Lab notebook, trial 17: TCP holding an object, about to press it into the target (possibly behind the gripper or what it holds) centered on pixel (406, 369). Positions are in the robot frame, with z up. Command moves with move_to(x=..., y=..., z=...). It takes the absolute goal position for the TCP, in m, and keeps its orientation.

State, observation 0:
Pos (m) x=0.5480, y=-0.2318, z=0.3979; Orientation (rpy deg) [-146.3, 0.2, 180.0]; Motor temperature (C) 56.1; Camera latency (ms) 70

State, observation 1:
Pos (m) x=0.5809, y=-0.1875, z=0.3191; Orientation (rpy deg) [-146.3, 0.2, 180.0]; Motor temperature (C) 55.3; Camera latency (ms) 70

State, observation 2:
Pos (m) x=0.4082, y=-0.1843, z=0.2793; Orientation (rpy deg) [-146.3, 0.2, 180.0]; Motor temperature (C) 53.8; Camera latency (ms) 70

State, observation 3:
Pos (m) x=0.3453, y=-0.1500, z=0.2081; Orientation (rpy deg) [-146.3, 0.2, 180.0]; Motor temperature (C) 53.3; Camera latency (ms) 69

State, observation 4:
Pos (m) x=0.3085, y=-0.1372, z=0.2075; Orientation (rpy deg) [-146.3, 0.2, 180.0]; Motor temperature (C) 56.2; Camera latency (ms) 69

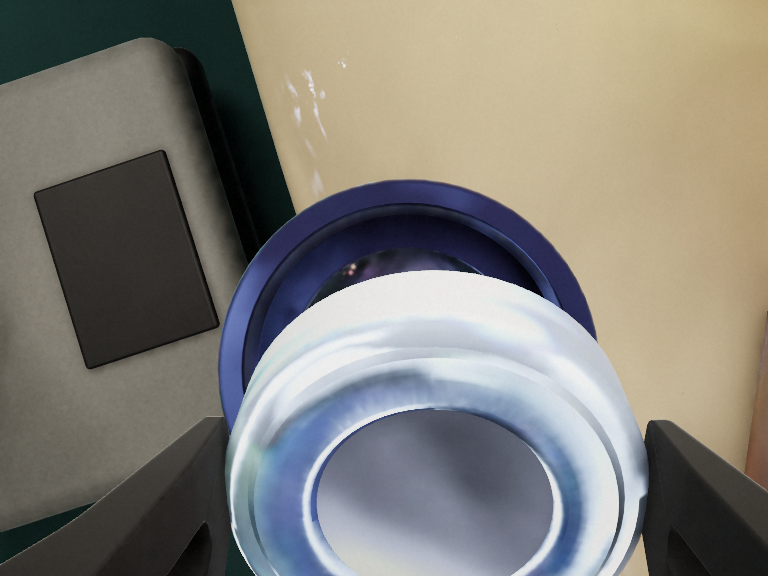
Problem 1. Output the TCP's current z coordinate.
0.2075
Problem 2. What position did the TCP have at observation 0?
x=0.5480, y=-0.2318, z=0.3979
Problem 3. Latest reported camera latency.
69 ms
